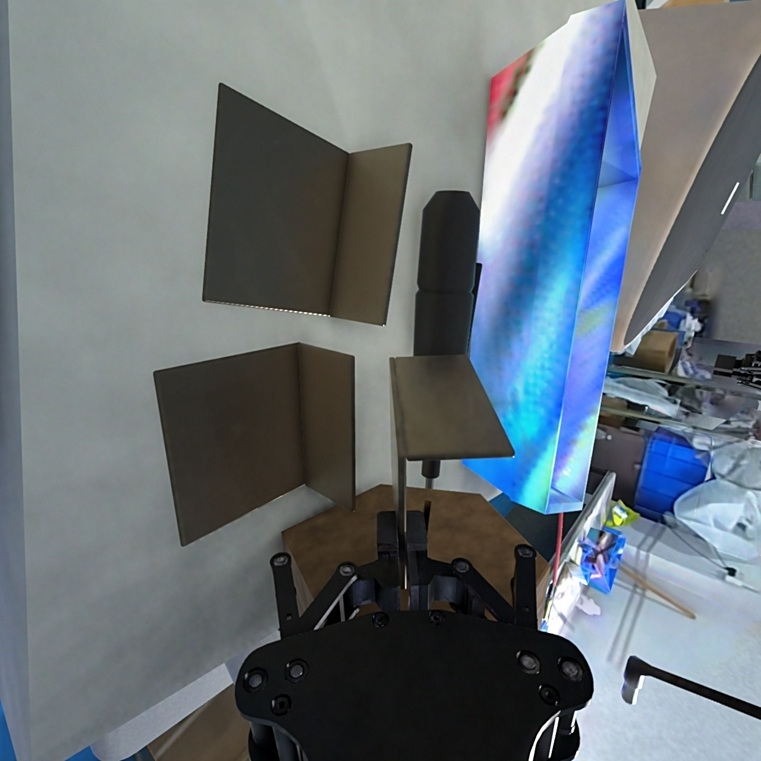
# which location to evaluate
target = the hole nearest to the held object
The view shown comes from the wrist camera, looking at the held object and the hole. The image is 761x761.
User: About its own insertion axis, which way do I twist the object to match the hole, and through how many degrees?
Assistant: Clockwise, through 12 degrees.

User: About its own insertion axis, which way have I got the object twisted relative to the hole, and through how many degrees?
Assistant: Counterclockwise, through 12 degrees.

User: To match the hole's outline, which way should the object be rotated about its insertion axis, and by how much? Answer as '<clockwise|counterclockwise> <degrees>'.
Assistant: clockwise 12

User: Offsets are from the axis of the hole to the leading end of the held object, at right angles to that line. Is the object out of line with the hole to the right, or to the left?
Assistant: left

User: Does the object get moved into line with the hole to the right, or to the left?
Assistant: right

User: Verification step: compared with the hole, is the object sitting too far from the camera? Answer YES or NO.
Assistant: YES

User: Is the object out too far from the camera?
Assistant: Yes

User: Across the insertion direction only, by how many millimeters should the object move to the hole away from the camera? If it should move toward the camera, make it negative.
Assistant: -1.8 mm

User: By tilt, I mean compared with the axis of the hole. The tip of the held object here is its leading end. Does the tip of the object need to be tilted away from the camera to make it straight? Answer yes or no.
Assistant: no

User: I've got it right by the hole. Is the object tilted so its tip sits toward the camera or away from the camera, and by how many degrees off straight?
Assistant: Tip away from the camera, 9°
